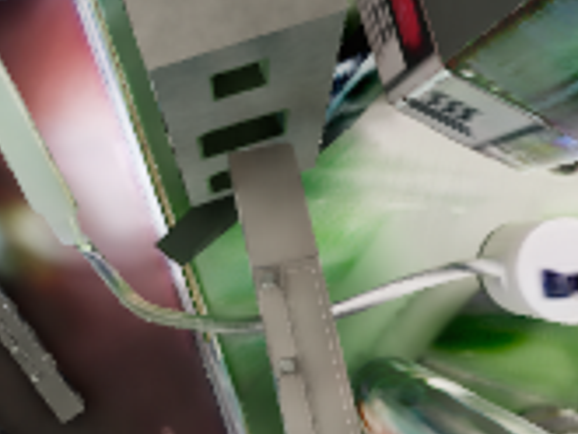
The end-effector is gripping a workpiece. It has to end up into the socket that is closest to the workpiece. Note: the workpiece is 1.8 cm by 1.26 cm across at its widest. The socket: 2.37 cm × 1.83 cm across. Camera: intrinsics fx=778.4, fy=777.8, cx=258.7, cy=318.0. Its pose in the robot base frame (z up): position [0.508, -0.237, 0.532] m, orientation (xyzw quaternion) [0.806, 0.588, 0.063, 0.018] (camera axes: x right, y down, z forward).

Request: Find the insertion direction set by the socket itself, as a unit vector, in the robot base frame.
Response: [-0.97, 0.00, -0.25]
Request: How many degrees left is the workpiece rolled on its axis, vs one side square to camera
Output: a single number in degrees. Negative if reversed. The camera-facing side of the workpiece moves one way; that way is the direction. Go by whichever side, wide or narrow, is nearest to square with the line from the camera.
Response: -5
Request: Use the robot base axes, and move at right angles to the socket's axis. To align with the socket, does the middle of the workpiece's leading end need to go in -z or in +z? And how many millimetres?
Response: Unclear from this view: somewhere between 6 mm -z and 5 mm +z. A closer look or another angle would help.
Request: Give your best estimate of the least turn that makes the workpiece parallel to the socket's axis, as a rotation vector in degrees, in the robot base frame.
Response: [-2, 4, 6]
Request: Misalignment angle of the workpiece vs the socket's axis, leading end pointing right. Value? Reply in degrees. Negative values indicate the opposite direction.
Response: 6
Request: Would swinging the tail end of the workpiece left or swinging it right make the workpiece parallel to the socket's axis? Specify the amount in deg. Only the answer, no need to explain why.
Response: right, 6 degrees
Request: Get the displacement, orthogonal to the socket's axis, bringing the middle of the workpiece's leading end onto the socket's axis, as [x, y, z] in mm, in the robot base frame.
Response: [0.0, -2.5, -0.1]
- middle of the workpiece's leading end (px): [260, 155]
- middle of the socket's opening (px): [243, 134]
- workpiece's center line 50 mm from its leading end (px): [299, 330]
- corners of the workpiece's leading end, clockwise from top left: [226, 152], [293, 139], [291, 157], [228, 170]
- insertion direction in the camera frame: [-0.31, -0.94, 0.13]
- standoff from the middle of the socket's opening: 7 mm
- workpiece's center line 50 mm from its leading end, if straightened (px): [318, 327]
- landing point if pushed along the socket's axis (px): [252, 131]
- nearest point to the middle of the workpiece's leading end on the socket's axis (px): [251, 158]
